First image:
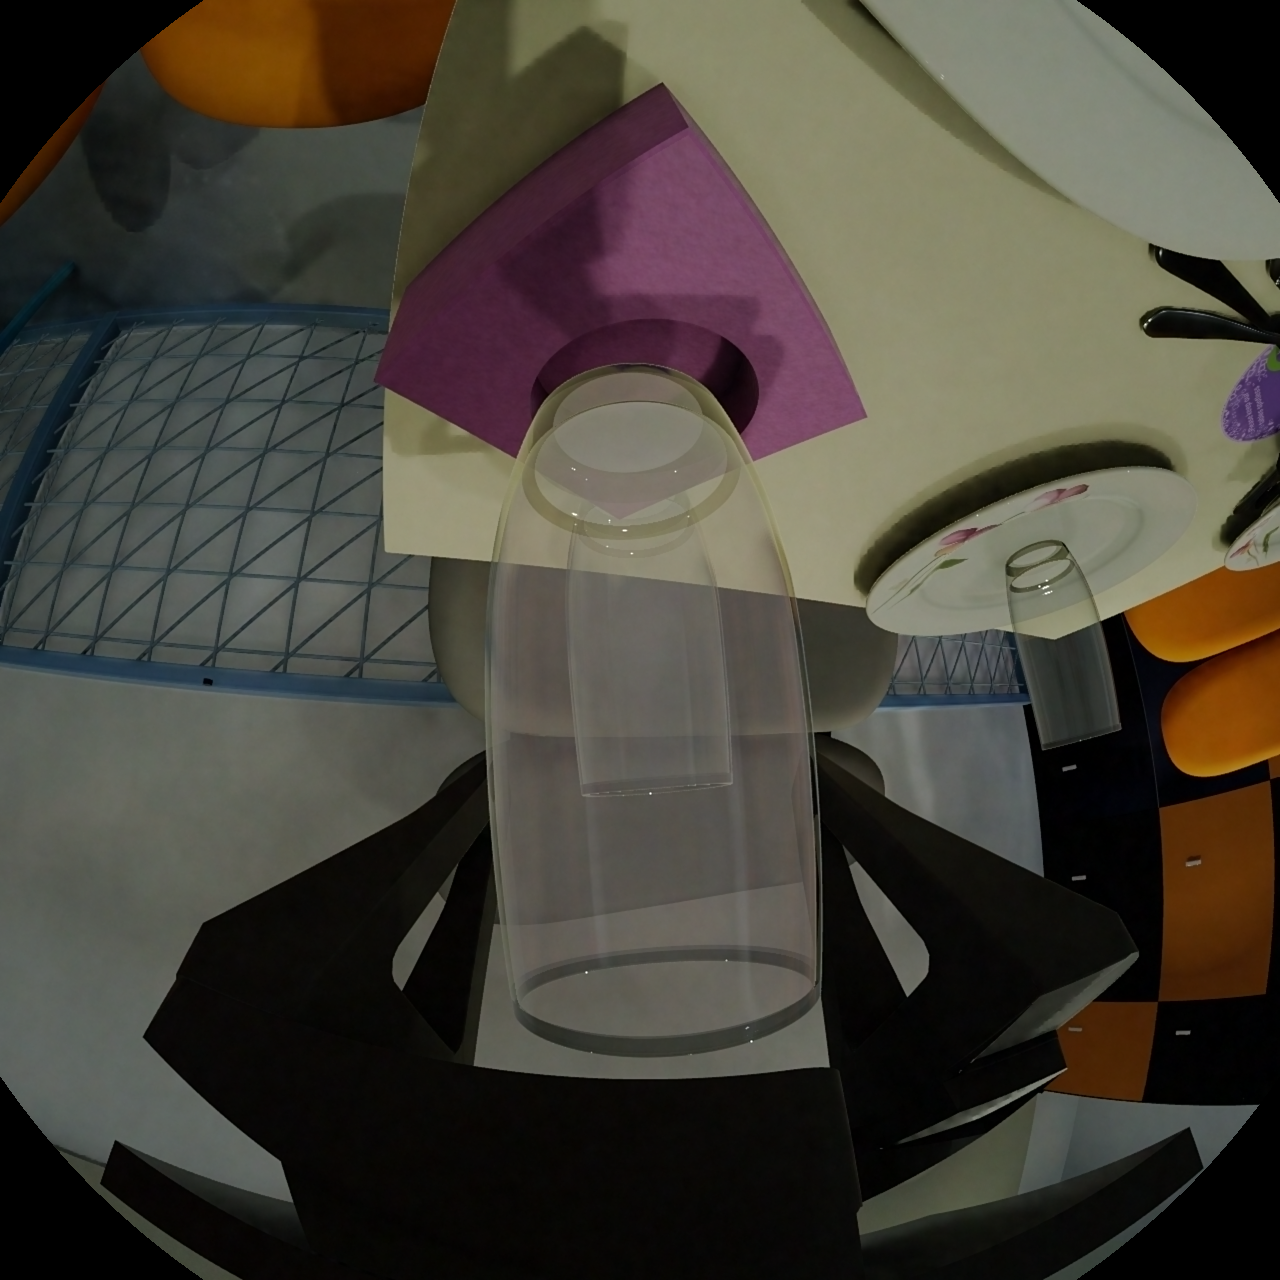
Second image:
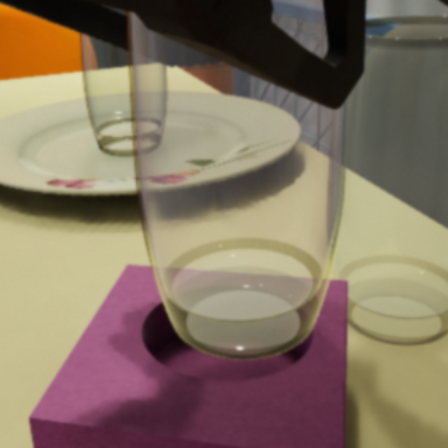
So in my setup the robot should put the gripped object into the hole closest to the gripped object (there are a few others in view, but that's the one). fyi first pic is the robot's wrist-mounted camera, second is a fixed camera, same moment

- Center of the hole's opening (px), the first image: (645, 407)
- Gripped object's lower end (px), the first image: (628, 427)
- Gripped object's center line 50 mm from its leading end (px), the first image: (640, 595)
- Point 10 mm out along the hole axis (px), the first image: (648, 435)
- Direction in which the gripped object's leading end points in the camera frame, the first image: [-0.06, -0.94, 0.34]
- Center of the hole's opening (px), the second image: (226, 327)
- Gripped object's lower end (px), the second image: (242, 320)
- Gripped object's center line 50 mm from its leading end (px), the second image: (239, 191)
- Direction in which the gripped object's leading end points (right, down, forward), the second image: [0.07, 0.92, 0.39]
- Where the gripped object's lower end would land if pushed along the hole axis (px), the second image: (242, 329)
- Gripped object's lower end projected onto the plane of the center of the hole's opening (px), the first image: (627, 417)

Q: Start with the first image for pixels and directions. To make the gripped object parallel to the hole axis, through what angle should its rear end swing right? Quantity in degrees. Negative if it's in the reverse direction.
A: 0

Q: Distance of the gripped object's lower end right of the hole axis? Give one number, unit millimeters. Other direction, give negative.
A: -5.1

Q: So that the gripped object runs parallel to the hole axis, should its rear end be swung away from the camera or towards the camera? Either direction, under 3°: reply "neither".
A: neither

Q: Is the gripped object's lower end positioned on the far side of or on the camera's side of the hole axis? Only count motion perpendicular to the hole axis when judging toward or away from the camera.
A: Far side

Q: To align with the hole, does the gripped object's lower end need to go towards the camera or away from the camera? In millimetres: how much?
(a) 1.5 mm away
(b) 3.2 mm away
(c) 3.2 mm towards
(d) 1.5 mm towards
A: c
